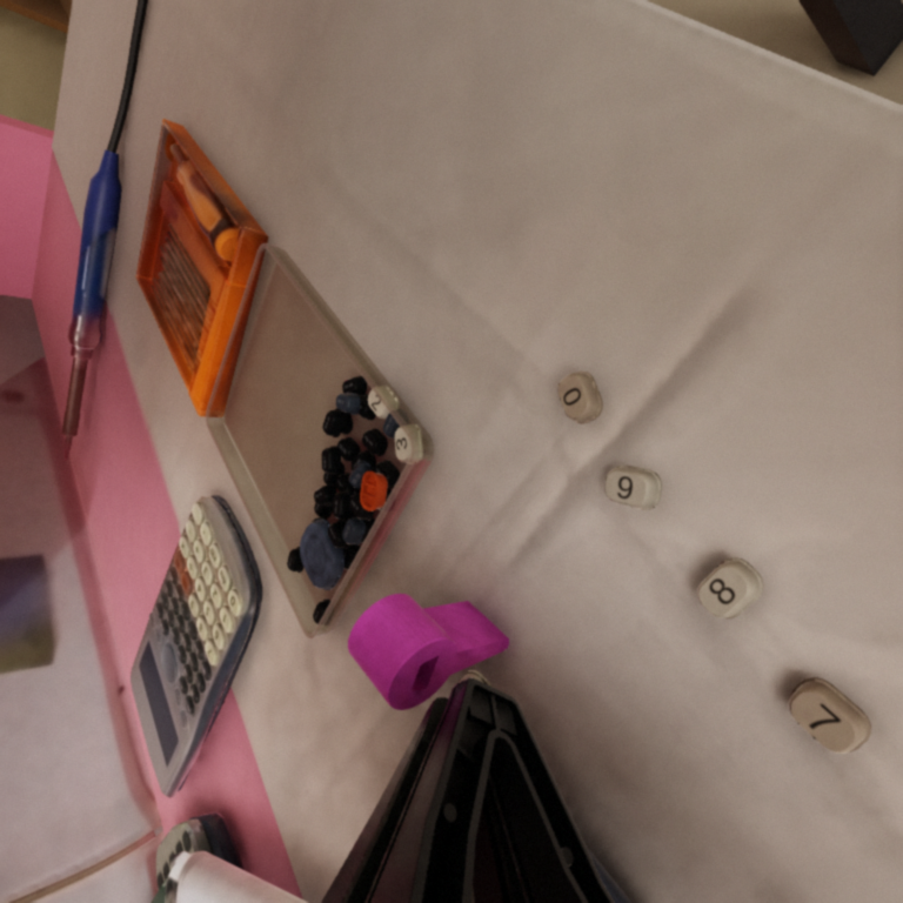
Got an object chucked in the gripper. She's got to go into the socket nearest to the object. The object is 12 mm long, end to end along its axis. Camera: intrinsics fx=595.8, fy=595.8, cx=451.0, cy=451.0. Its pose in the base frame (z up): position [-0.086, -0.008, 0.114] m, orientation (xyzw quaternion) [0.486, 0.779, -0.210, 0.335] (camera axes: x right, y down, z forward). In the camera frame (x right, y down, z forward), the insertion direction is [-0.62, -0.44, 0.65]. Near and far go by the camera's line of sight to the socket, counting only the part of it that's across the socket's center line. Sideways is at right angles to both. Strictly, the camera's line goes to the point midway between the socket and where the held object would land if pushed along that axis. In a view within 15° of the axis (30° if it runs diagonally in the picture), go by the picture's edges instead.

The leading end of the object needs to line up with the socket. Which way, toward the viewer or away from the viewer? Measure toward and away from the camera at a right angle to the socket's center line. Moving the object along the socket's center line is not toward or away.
Toward
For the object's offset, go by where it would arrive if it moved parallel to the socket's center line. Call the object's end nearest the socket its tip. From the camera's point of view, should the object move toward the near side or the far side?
Toward the near side.
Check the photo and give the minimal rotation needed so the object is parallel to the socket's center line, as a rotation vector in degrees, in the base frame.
[15, 0, 15]
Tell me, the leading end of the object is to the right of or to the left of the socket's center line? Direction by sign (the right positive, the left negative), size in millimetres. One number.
4.8
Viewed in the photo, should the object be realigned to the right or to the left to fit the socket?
Left
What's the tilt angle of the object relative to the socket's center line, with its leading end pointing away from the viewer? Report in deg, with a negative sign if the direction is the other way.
-20.8
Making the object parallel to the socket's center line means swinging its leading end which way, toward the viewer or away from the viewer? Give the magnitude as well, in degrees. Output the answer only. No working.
20.8 degrees away
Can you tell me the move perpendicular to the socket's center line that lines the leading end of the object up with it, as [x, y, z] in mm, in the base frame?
[1.1, 0.0, 5.8]
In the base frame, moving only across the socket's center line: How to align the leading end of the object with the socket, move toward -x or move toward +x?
+x
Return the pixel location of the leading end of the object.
(458,679)
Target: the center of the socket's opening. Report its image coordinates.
(424,675)
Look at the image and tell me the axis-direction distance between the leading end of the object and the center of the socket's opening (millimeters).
4.8
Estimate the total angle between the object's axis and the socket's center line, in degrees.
20.8
